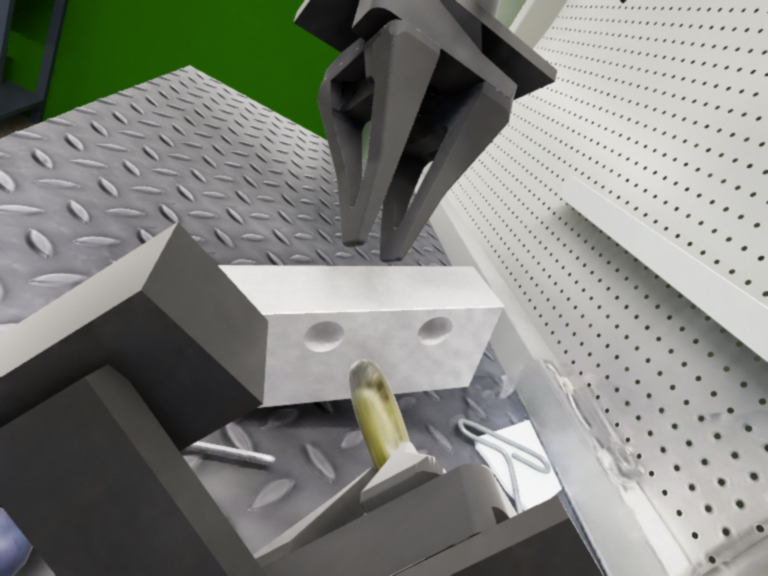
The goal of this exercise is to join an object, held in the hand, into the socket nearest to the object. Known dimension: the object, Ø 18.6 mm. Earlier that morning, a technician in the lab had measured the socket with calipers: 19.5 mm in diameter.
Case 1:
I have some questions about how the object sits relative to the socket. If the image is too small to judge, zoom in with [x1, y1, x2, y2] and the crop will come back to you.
[250, 260, 470, 480]
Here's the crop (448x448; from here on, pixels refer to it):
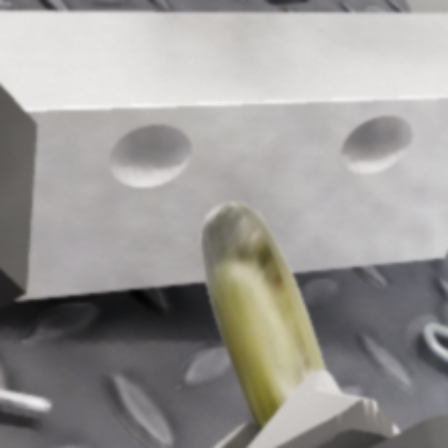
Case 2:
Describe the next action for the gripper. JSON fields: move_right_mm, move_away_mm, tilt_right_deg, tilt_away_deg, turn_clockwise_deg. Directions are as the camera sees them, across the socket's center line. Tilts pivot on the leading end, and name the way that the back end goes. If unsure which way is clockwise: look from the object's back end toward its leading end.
{"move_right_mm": -12.6, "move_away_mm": -10.5, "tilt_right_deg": -1, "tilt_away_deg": -9, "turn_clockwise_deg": 0}
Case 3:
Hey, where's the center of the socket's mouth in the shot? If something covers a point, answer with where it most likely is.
[150, 156]
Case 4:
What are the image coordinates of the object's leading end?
[226, 214]
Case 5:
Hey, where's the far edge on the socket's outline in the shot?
[160, 184]
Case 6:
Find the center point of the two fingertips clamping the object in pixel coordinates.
[299, 425]
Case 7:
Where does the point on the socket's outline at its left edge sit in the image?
[110, 169]
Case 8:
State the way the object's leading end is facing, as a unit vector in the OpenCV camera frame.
[-0.32, -0.70, 0.64]
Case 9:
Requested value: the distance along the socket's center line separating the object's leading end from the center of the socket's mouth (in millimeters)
15.2 mm
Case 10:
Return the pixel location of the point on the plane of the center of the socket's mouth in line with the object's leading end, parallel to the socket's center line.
[210, 169]
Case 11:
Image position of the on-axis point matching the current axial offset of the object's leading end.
[163, 202]
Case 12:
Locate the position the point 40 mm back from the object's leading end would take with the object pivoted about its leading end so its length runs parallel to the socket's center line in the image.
[276, 360]
